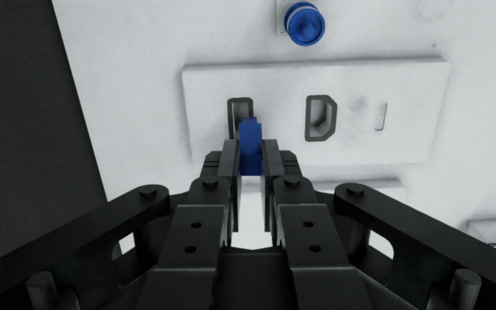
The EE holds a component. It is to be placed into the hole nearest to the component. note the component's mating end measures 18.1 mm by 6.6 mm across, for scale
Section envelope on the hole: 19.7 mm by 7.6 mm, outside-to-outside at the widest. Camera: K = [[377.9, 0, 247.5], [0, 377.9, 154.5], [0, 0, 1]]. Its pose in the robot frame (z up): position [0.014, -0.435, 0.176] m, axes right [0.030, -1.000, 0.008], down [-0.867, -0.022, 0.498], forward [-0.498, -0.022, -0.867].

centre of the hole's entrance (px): (241, 122)
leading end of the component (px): (249, 134)
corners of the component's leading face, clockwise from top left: (241, 116), (256, 116), (256, 151), (242, 151)
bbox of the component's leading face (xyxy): [241, 116, 256, 151]
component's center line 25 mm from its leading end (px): (250, 162)
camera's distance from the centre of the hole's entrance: 17.7 cm
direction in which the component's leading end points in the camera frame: [-0.02, -0.50, 0.87]
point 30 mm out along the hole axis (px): (240, 154)
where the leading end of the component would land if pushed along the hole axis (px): (249, 129)
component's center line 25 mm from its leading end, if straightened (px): (249, 162)
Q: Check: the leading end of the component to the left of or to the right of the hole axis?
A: right
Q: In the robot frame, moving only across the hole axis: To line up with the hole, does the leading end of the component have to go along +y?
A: yes
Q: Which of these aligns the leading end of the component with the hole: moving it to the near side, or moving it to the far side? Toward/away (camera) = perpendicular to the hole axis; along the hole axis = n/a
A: near side
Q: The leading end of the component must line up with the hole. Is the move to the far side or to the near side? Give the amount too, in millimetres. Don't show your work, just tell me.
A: near side, 3.7 mm
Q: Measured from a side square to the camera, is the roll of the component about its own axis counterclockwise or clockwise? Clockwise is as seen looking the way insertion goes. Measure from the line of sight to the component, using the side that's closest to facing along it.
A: clockwise
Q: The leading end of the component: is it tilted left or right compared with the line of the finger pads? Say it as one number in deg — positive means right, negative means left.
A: -1
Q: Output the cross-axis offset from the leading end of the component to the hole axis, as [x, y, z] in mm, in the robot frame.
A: [3.6, 3.9, 0.0]
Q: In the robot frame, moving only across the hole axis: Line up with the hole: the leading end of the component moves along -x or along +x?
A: +x
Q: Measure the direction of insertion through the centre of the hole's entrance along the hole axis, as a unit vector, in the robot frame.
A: [0.00, 0.00, -1.00]
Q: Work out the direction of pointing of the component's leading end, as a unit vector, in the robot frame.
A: [0.00, 0.01, -1.00]
